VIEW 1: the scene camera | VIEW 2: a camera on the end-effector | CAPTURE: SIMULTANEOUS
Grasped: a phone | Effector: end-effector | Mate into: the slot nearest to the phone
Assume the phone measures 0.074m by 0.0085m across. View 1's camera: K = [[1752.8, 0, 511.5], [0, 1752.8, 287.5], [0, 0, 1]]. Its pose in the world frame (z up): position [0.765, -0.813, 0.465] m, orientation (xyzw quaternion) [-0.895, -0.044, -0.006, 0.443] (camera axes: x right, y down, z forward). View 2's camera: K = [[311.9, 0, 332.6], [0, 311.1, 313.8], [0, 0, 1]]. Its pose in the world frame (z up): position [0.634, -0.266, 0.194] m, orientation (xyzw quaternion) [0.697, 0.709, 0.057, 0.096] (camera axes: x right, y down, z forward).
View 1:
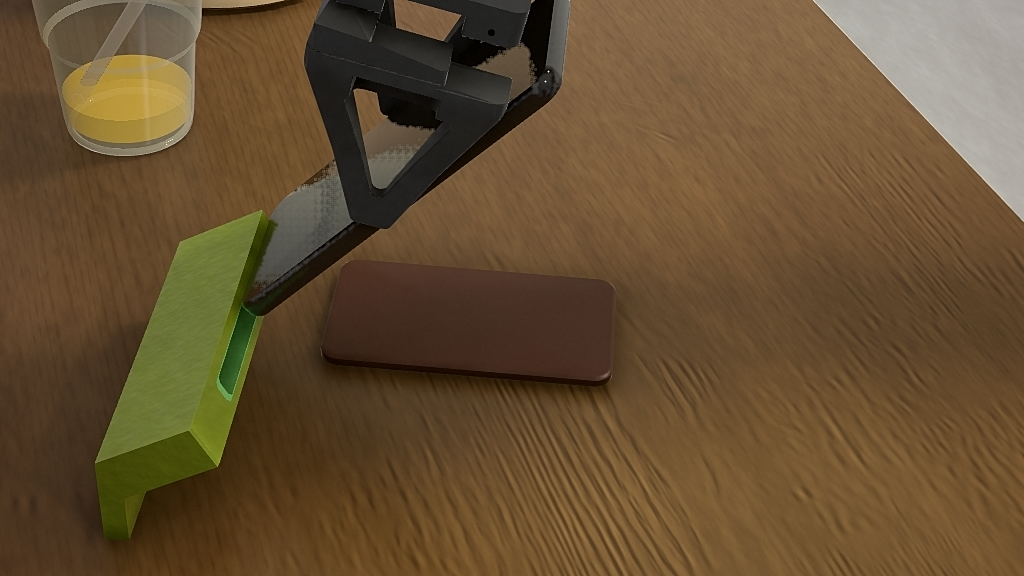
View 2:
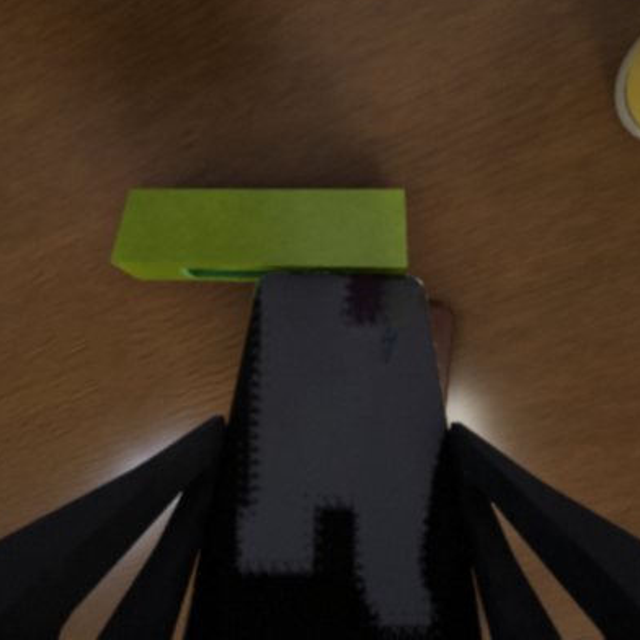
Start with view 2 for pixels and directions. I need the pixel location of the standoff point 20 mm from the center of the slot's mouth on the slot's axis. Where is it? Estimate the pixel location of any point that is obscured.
(262, 315)

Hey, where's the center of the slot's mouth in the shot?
(267, 274)

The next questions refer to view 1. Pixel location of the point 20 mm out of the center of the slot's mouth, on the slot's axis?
(289, 307)

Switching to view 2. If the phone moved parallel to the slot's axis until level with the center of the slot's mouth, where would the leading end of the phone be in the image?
(340, 273)

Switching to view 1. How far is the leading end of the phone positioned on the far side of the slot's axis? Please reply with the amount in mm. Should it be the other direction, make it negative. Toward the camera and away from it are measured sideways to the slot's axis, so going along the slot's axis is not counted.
28.8

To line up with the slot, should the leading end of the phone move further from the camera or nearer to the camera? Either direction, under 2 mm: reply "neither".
Nearer

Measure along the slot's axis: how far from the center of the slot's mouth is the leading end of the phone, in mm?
1.7 mm

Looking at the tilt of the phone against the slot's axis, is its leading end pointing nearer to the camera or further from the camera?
Further

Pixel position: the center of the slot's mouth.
(244, 324)

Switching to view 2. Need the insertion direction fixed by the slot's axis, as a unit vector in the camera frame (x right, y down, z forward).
[0.04, -0.96, 0.29]

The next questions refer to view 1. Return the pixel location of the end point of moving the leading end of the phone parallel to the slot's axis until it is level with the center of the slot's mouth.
(258, 265)

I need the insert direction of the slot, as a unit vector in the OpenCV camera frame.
[-0.89, 0.32, 0.32]

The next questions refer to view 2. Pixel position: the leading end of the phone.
(340, 277)

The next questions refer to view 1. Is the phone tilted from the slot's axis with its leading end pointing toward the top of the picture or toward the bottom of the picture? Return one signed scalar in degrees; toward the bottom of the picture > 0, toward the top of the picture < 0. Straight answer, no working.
14

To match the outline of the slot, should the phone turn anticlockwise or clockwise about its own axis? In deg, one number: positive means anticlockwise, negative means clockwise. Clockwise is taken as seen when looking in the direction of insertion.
2

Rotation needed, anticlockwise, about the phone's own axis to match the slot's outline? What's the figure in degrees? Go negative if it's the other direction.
2

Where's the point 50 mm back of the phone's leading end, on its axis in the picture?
(351, 195)

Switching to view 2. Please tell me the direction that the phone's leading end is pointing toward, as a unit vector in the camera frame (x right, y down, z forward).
[0.03, -0.84, 0.54]

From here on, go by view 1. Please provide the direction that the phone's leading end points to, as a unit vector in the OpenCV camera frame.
[-0.74, 0.52, 0.44]

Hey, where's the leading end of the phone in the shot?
(262, 264)

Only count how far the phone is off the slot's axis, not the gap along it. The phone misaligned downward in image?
No

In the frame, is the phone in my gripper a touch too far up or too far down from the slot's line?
up

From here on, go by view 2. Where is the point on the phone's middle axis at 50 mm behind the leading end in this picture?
(337, 381)

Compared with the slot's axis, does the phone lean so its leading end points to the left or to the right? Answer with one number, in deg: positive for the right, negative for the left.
1

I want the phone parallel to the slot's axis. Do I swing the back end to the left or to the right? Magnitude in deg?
Right, 1°

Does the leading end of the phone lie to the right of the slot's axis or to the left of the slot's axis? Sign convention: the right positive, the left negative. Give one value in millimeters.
33.7
